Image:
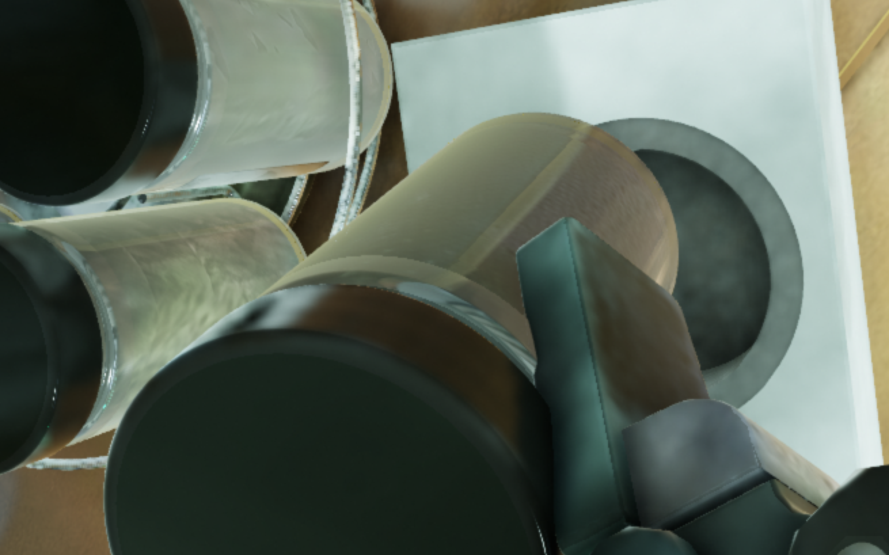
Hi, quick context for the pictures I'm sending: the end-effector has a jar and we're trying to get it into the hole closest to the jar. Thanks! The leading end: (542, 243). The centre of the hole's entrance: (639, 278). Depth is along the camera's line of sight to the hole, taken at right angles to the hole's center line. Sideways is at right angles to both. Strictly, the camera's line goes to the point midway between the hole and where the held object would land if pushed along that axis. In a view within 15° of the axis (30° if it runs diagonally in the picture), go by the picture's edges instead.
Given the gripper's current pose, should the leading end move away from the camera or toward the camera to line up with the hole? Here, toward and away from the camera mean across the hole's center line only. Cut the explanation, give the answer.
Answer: toward

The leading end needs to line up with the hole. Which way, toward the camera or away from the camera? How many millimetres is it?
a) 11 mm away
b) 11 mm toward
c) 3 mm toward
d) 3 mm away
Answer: c

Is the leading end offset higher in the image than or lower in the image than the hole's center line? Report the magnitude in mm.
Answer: 12 mm higher

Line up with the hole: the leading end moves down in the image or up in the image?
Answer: down

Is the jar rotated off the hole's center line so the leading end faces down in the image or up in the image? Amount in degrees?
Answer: 13° up

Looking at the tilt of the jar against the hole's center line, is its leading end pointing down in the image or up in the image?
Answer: up
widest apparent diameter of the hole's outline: 259 px
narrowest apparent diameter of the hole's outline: 247 px
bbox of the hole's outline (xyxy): [518, 149, 770, 404]
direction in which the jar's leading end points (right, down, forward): [0.28, -0.31, 0.91]
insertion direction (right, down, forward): [0.36, -0.10, 0.93]
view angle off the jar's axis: 23°
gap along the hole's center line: 32 mm
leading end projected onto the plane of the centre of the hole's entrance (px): (596, 224)
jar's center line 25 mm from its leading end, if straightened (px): (487, 262)
